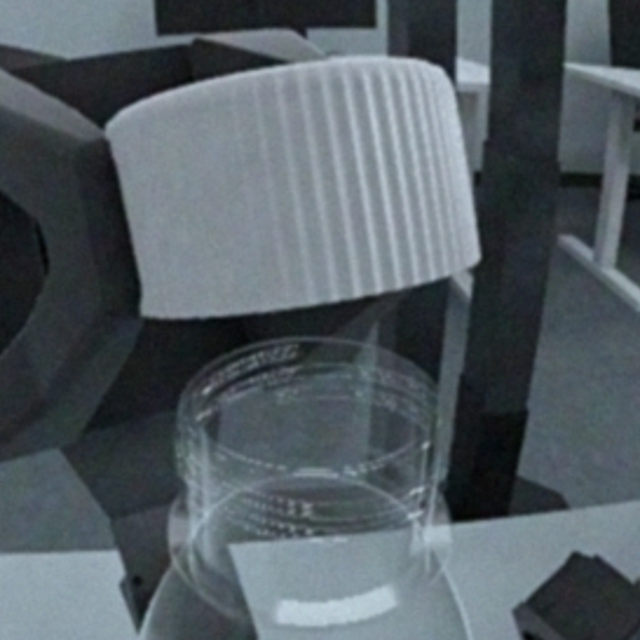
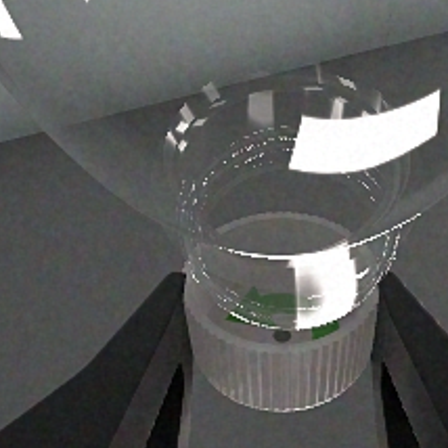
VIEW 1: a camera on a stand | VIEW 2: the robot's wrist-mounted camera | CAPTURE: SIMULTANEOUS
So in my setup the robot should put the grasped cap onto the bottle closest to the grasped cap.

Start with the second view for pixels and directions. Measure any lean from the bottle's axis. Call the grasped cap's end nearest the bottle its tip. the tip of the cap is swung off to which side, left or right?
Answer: right
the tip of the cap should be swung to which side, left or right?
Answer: left
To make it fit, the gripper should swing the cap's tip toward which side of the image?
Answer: Left
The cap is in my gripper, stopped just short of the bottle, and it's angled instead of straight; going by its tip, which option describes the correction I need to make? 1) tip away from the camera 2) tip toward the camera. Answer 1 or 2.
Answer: 2
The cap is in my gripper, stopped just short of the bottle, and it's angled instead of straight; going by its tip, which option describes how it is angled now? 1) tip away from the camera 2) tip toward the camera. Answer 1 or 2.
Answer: 1
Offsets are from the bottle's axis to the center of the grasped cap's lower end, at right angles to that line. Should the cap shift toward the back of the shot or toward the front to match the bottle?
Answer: Toward the front
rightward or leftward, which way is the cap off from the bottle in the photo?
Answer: leftward
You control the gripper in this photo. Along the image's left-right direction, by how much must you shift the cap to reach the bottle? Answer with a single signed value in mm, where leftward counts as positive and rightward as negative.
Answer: -2 mm
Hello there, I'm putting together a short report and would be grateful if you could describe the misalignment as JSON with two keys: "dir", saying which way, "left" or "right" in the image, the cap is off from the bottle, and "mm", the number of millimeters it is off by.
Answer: {"dir": "left", "mm": 2}
